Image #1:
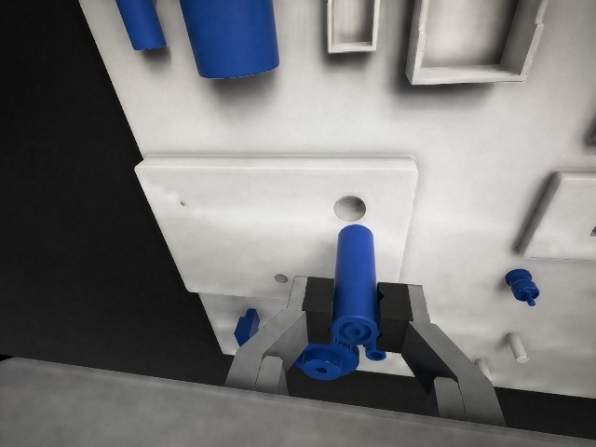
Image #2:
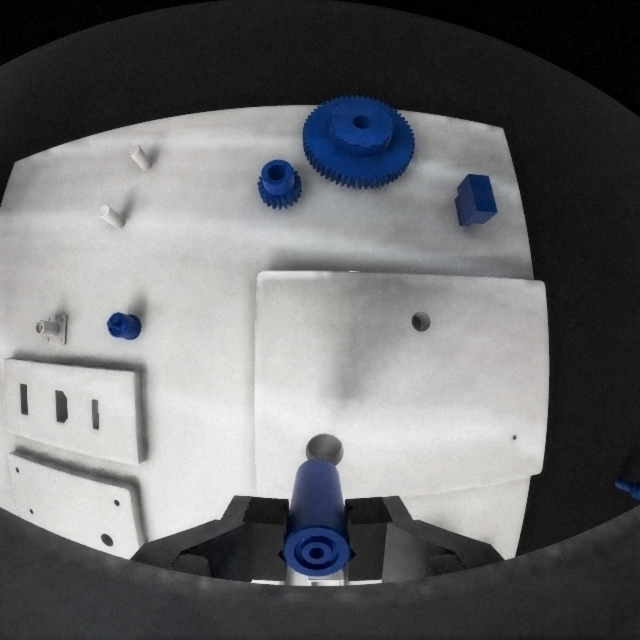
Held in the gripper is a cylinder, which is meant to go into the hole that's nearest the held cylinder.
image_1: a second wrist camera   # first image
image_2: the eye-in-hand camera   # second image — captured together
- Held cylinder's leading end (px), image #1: [355, 238]
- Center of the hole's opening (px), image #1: [349, 209]
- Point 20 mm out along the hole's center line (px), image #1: [348, 233]
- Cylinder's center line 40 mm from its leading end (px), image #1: [354, 309]
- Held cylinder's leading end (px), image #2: [317, 477]
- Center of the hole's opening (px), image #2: [324, 451]
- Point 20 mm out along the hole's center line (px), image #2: [326, 465]
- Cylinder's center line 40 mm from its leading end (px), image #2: [316, 533]
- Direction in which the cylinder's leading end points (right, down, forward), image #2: [0.00, 0.09, 1.00]
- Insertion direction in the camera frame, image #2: [-0.01, 0.11, 0.99]
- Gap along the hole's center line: 26.4 mm
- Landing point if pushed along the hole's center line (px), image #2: [317, 457]
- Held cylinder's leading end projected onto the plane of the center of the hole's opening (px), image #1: [356, 205]
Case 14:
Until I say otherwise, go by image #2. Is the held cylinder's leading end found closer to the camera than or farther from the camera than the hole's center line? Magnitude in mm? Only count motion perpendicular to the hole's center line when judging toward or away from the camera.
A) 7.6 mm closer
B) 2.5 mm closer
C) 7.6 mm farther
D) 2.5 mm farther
D
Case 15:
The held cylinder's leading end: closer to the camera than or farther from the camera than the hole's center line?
Farther
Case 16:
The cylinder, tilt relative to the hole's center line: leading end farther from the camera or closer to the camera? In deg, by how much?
Closer, 1°
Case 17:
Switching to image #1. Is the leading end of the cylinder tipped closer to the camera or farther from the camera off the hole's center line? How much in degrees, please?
Farther, 1°
